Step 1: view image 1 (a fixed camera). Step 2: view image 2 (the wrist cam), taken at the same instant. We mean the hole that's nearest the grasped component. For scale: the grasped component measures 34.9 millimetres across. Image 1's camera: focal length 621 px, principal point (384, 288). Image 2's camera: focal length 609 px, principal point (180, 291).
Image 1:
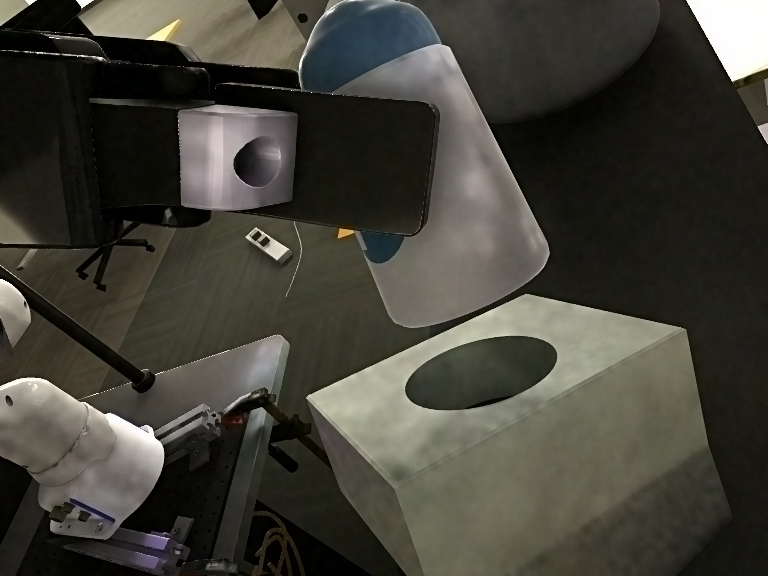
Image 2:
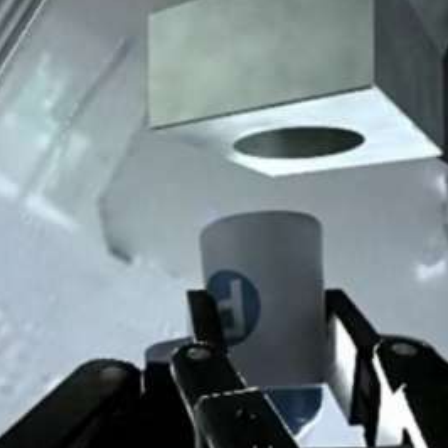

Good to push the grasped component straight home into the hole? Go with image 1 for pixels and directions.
No. Swing the grasped component's tail end 8 degrees right and 3 degrees to the near side, pivoting on its leading end. Shift the grasped component 0.32 cm left and 1.06 cm to the far side. Then guide it straight in.
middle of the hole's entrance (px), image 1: (479, 369)
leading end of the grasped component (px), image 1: (472, 291)
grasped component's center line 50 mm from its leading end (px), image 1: (366, 59)
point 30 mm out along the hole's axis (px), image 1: (443, 247)
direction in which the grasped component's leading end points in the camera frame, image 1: [0.43, 0.89, 0.18]
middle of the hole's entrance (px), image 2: (297, 144)
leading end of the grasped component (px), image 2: (259, 225)
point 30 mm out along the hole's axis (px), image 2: (298, 253)
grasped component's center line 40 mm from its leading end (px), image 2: (268, 367)
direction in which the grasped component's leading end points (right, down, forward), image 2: [-0.04, -0.99, 0.16]
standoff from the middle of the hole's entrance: 2.19 cm
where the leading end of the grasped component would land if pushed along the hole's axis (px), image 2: (258, 148)
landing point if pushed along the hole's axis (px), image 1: (498, 385)
